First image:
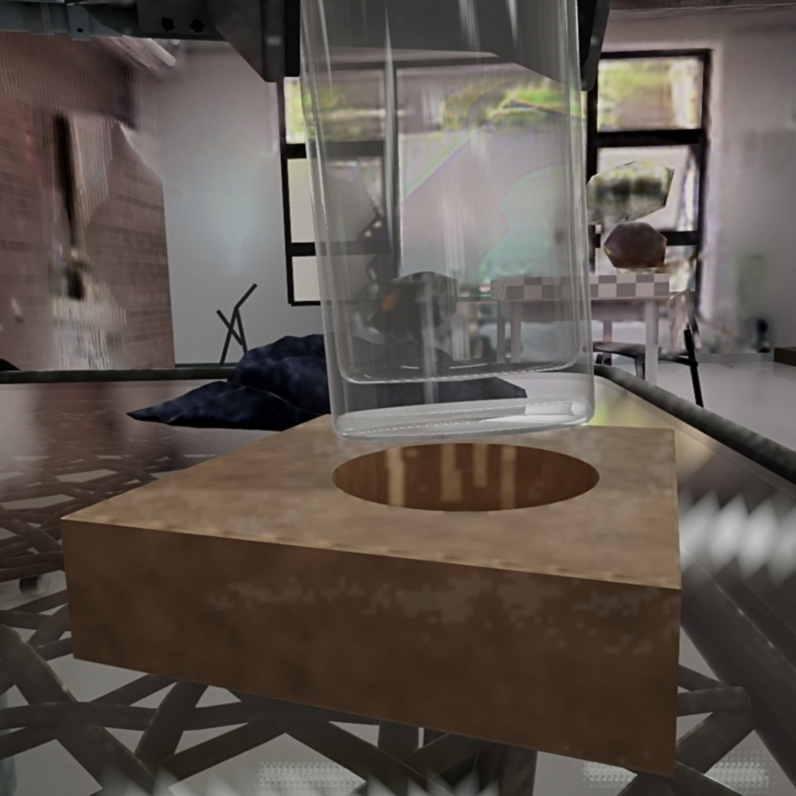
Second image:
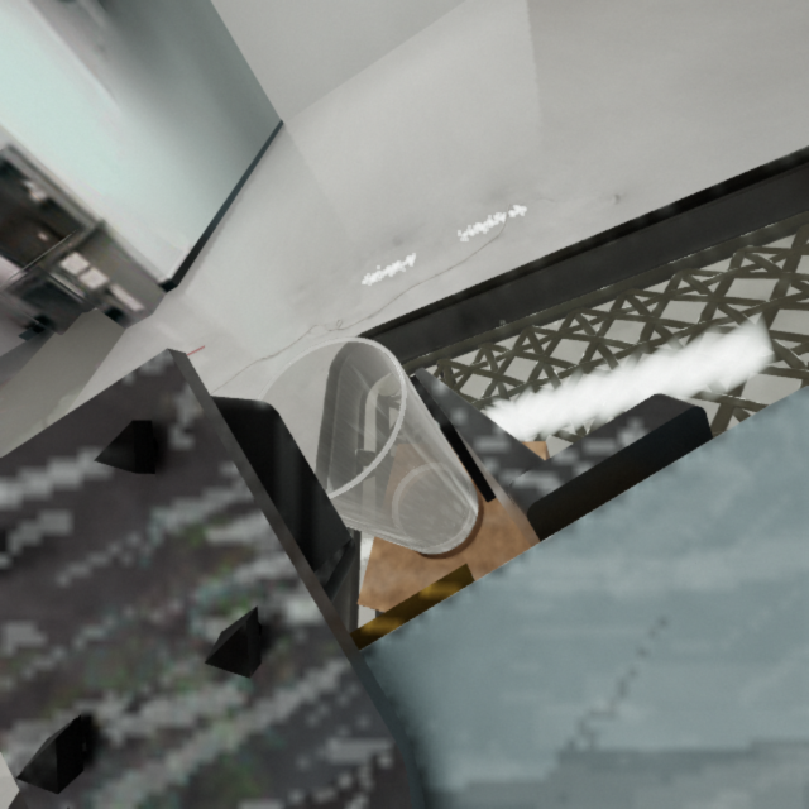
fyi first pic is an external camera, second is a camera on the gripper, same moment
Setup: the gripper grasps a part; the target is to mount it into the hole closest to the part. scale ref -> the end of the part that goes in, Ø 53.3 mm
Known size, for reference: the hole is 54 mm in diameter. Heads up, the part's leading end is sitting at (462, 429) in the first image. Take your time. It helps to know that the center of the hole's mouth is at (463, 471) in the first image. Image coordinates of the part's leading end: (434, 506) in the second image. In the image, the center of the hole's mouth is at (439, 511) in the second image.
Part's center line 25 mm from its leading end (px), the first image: (454, 307)
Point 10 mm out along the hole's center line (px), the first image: (462, 423)
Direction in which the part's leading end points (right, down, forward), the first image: [0.07, 1.00, 0.02]
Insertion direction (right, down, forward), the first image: [0.02, 0.99, 0.15]
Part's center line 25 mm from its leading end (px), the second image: (420, 494)
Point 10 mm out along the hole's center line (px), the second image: (433, 505)
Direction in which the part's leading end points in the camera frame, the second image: [0.36, 0.47, 0.80]
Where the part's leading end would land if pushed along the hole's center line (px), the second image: (439, 511)
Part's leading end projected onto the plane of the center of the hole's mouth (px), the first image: (463, 471)

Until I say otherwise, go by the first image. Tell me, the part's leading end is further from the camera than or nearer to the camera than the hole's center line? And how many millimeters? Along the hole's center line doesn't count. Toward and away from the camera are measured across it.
0.1 mm nearer

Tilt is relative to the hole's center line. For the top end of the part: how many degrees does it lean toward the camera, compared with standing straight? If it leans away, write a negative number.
-7°

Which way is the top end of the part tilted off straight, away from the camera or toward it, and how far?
Away from the camera, 7 degrees
